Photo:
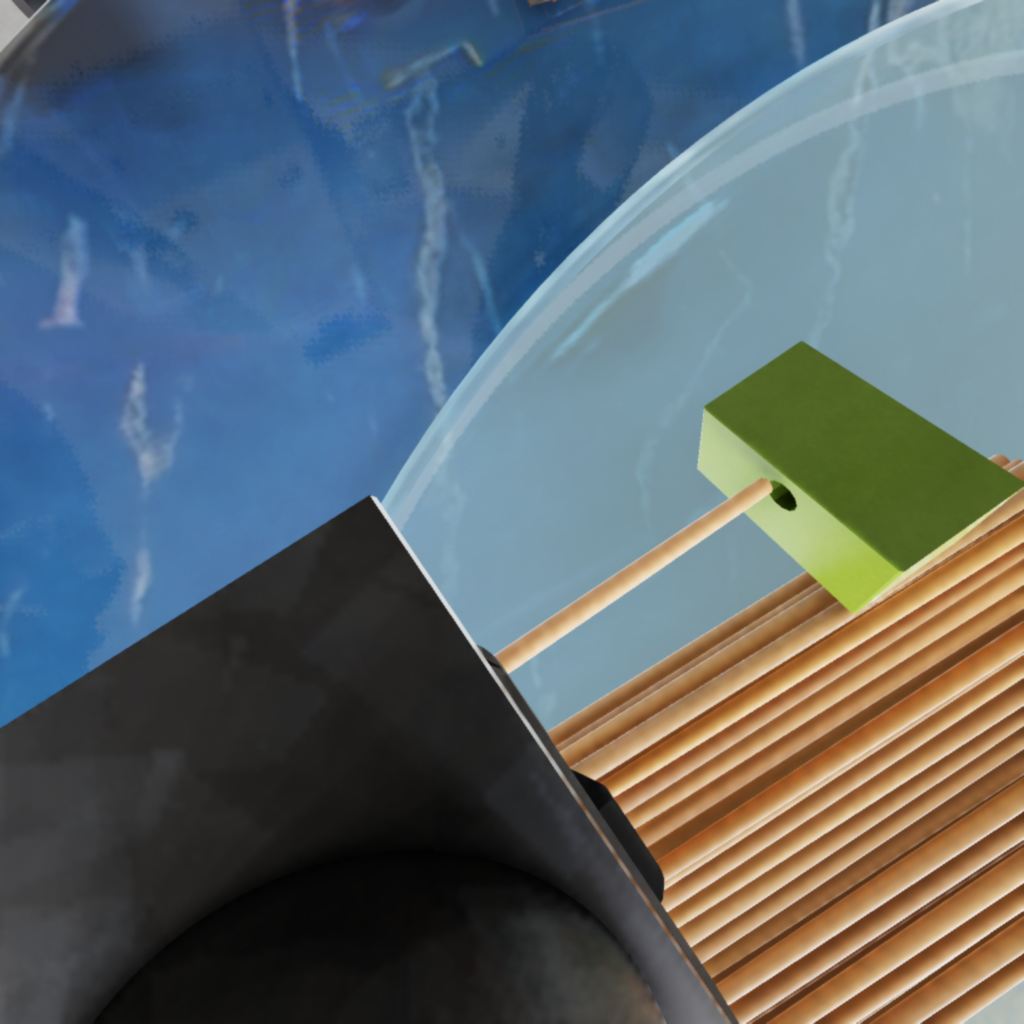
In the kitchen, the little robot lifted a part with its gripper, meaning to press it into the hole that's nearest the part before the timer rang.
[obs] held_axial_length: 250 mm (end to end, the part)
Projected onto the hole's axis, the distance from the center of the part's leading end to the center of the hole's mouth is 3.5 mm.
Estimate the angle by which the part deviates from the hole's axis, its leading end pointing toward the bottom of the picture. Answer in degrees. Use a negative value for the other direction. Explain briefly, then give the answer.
Leading end at [767, 483]
50 mm back along its center line: [628, 578]
If it were straight, that would be at [629, 579]
The difference has a component of 1.3 px toward the top of the picture
At about 3.55 px/mm, that's 1.3 / 3.55 = 0.4 mm
Its rear end leans asin(0.4 / 50) = 0° that way
So: 0

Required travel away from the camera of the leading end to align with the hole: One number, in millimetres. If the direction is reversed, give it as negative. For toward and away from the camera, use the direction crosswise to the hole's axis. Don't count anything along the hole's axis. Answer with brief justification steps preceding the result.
Leading end at [767, 483], hole at [781, 495]
Gap along the axis ≈ 3.5 mm
Pushed straight in, it lands at [777, 477]
Its miss has a component of 9.0 px nearer to the camera
Scale that way ≈ 1.7 px/mm
Offset = 9.0 / 1.7 = 5.3 mm
So: 5.3

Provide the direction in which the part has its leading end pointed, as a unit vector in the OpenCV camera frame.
[0.83, -0.55, 0.05]

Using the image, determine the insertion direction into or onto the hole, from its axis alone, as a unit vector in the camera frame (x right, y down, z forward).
[0.83, -0.56, 0.05]

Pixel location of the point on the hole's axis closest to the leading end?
[772, 502]

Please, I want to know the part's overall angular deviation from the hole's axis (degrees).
0
